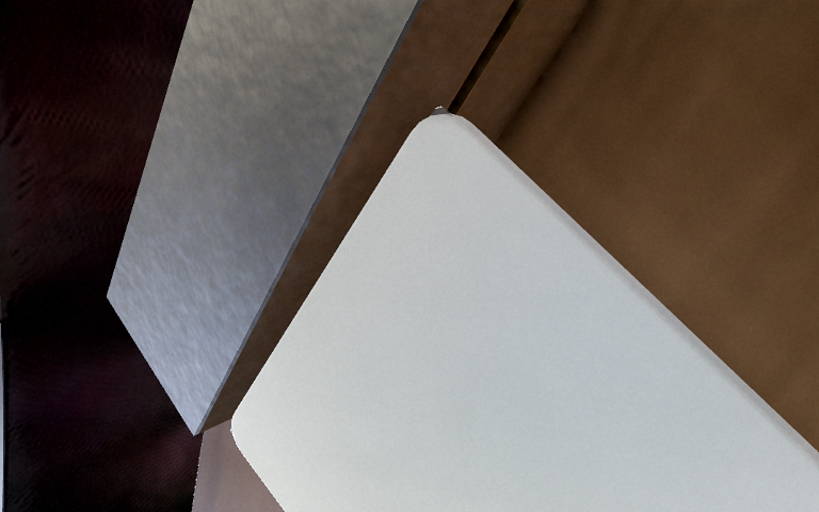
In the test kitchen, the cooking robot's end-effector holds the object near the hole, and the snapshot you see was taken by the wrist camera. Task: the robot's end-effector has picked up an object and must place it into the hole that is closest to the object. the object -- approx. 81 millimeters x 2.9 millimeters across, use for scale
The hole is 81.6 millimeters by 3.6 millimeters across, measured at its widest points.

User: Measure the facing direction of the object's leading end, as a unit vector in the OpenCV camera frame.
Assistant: [-0.65, -0.70, 0.28]
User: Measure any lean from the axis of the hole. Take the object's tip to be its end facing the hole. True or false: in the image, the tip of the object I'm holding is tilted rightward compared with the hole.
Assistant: False
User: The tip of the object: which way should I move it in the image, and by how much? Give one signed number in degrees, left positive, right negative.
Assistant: -1.9°
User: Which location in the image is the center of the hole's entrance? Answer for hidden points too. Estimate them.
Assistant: (427, 151)
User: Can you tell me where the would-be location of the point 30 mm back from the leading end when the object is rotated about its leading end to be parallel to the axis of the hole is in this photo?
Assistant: (425, 441)
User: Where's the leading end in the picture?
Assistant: (311, 294)
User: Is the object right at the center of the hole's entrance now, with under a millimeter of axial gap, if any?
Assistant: No
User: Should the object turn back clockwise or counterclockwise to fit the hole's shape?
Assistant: counterclockwise
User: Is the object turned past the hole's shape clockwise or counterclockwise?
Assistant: clockwise
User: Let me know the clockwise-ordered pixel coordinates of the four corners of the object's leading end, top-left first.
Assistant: (420, 114), (432, 112), (239, 414), (227, 420)
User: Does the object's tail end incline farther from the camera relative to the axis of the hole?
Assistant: Yes
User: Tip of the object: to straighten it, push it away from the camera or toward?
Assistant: Away
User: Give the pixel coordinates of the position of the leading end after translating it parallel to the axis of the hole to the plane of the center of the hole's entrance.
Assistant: (283, 257)
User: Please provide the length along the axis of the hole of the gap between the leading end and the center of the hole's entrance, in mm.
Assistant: 8.6 mm
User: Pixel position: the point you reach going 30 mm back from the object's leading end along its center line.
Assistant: (432, 437)
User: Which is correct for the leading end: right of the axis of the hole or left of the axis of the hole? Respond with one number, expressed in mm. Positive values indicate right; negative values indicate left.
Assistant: -30.8
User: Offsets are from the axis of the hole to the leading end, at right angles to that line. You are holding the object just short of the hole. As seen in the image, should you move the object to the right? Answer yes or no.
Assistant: Yes
